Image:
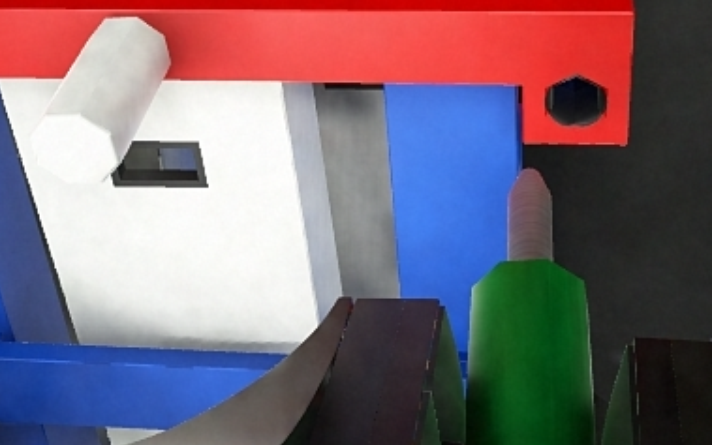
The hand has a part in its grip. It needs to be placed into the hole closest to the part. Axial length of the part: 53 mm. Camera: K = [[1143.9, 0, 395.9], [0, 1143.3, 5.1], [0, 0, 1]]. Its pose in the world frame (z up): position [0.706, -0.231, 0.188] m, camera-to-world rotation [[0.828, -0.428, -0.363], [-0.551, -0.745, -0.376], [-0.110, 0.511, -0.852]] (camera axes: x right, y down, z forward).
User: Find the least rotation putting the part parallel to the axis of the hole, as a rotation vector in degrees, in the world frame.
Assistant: [-1, -1, 0]
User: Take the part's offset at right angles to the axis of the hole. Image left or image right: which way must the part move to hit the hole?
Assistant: Image right
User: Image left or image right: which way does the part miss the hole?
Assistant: Image left
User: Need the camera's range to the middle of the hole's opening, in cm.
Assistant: 17.6 cm
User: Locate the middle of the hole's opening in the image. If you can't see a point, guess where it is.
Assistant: (575, 102)
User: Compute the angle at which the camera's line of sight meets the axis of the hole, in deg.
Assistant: 35.6°
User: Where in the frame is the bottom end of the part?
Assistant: (529, 175)
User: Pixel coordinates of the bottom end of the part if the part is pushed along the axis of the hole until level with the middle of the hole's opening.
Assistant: (530, 121)
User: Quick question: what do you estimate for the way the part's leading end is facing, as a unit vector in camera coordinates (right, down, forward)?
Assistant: [0.10, -0.51, 0.85]
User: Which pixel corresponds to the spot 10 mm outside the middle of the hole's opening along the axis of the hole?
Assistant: (577, 143)
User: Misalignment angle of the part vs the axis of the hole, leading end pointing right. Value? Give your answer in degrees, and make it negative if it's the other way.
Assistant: -0.7
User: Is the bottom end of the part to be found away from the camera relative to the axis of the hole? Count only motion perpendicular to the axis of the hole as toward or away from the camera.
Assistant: Yes
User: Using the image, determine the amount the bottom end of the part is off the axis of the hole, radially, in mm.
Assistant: 7.7 mm
